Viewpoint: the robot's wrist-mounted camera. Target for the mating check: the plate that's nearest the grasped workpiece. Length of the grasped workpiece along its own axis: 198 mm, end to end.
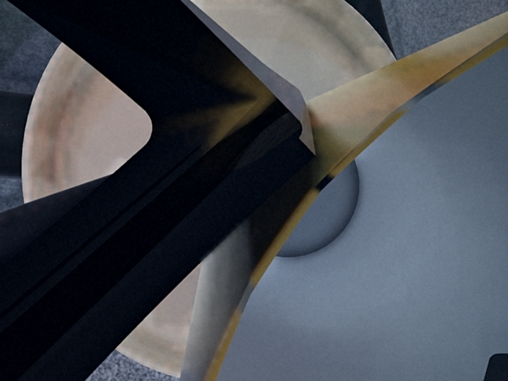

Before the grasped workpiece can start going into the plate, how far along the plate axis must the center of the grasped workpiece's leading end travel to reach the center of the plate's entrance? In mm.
Can't tell exactly from nearly end-on: about 2 to 23 mm. A look from the side would settle it.
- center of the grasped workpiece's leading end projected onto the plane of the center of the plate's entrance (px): (282,188)
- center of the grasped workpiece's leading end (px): (289,188)
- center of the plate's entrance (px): (241,170)

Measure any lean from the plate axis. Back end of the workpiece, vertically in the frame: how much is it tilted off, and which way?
7.3°, down

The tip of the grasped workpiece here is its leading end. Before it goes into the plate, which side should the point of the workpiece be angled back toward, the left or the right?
It should be angled back toward the left.

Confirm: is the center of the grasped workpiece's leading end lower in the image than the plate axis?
yes

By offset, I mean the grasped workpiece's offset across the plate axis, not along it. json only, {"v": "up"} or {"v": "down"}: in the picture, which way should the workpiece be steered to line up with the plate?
{"v": "up"}
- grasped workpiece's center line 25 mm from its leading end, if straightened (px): (305,187)
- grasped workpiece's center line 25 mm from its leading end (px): (298,195)

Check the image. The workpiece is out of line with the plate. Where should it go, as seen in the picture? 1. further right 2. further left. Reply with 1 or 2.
2

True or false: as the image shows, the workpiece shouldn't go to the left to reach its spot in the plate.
False
